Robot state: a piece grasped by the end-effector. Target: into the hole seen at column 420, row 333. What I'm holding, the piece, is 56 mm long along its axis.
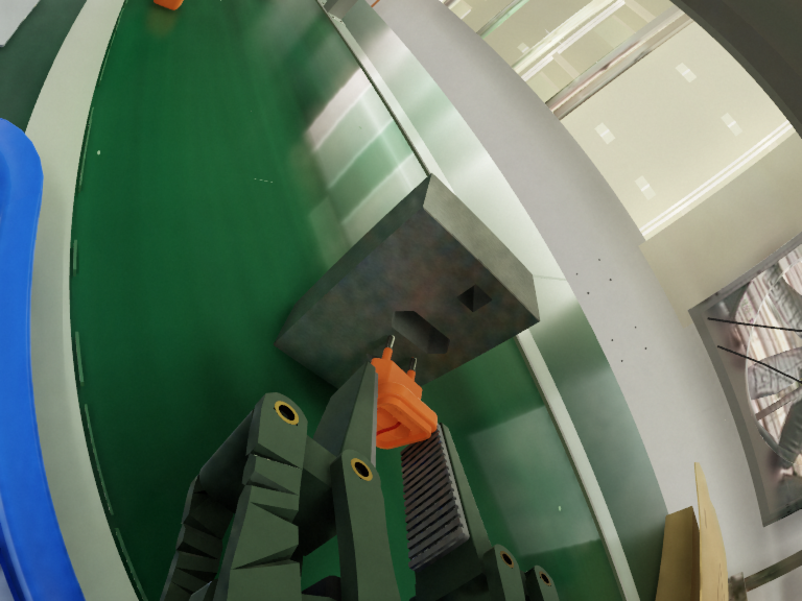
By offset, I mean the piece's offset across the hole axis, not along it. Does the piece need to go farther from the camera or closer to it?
Closer to the camera, by 10.3 mm.
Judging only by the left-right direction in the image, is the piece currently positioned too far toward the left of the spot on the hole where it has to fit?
Yes
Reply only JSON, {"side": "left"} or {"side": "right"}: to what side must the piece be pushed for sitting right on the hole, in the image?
{"side": "right"}
